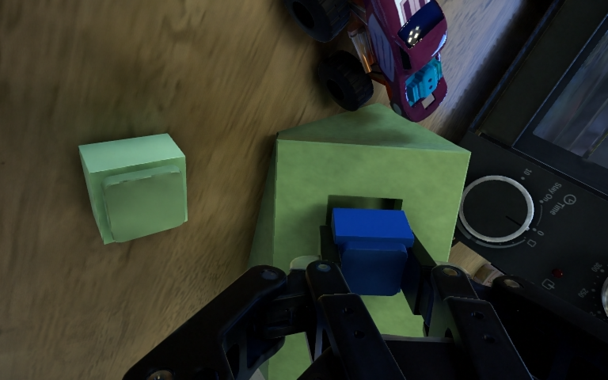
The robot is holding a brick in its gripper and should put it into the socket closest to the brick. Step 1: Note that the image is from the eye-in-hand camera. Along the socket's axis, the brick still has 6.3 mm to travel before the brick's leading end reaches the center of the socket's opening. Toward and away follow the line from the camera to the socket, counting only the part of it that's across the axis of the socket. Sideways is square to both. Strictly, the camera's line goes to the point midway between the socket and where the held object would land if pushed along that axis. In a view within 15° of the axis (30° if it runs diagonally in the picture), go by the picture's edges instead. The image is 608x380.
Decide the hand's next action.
Swing the brick's tail end 6 degrees right and 13 degrees closer to the camera, pivoting on its leading end. Then guide it straight in.
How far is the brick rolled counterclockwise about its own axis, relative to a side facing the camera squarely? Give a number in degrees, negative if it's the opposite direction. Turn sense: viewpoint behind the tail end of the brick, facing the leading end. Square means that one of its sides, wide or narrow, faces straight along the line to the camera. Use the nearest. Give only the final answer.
-16
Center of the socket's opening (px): (361, 231)
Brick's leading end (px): (363, 236)
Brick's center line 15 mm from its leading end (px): (368, 258)
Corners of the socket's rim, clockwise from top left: (328, 194), (402, 199), (392, 265), (322, 261)
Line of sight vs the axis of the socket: 26 degrees
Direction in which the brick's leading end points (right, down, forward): [0.01, -0.54, 0.84]
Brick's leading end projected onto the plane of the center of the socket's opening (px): (361, 231)
